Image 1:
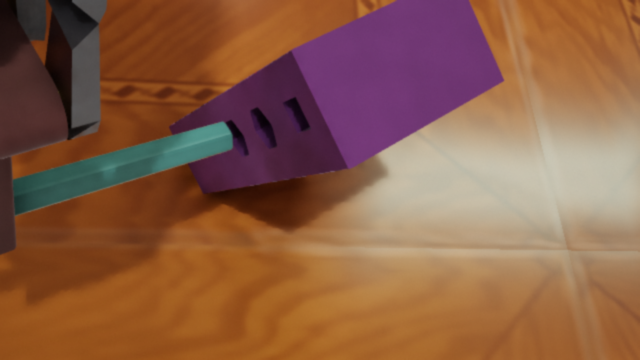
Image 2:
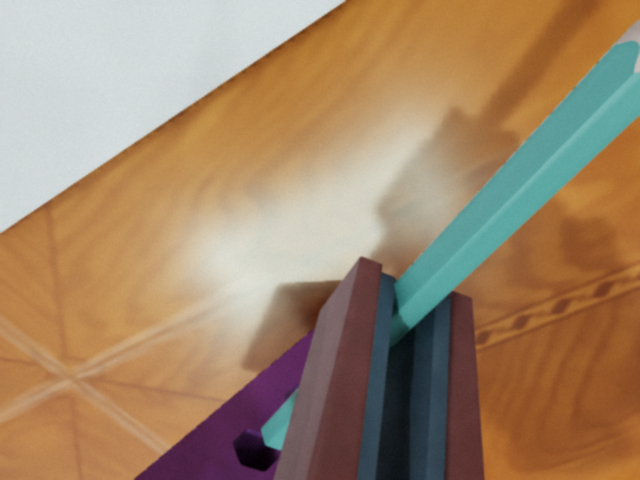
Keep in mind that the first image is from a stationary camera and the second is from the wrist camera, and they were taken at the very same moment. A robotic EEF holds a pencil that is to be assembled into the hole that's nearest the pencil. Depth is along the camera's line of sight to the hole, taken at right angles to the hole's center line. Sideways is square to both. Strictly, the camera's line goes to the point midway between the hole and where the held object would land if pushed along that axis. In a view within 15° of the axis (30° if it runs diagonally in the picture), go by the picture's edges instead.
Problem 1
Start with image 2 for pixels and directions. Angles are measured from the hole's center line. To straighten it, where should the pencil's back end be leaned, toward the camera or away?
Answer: It should be leaned away from the camera.
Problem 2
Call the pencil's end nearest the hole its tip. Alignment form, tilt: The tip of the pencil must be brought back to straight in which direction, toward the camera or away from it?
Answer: The tip must be brought back 13° toward the camera.
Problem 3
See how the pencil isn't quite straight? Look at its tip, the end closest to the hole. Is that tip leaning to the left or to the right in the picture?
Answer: Left
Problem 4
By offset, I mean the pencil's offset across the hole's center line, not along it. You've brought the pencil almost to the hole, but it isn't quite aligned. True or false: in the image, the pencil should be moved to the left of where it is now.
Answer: True
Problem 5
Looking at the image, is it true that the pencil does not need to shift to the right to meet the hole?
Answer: Yes
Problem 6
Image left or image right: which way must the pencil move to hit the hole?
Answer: Image left
